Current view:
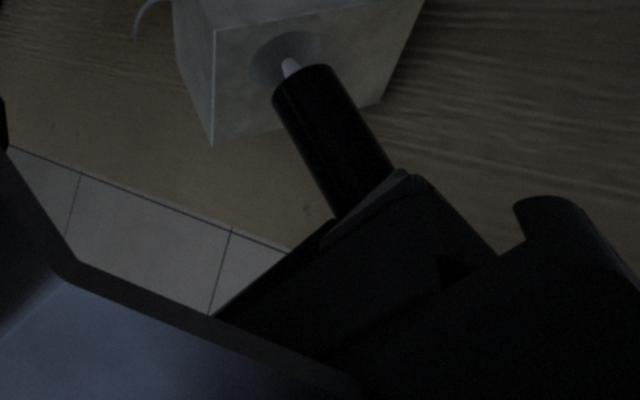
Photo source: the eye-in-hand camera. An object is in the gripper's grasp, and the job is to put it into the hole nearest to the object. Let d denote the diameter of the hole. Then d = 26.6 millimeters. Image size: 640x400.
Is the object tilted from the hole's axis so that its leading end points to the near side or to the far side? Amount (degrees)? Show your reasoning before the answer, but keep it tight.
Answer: Leading end at [287, 62]
50 mm back along its center line: [359, 182]
If it were straight, that would be at [350, 183]
The difference has a component of 3.4 px to the far side
At about 1.2 px/mm, that's 3.4 / 1.2 = 2.8 mm
Its back end leans asin(2.8 / 50) = 3° that way, so its leading end points to the near side
So: Near side, 3 degrees
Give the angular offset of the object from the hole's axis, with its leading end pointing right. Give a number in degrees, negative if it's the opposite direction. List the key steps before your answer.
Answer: Leading end at [287, 62]
50 mm back along its center line: [359, 182]
If it were straight, that would be at [350, 183]
The difference has a component of 8.4 px right
At about 3.26 px/mm, that's 8.4 / 3.26 = 2.6 mm
Its back end leans asin(2.6 / 50) = 3° that way, so its leading end points left
So: -3
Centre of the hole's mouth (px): [285, 60]
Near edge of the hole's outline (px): [274, 37]
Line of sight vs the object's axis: 57 degrees
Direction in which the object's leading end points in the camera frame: [-0.47, -0.83, 0.32]
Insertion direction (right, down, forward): [-0.41, -0.83, 0.37]
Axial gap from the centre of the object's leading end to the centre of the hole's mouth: 1.2 mm
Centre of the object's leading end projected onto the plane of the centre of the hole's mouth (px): [285, 59]
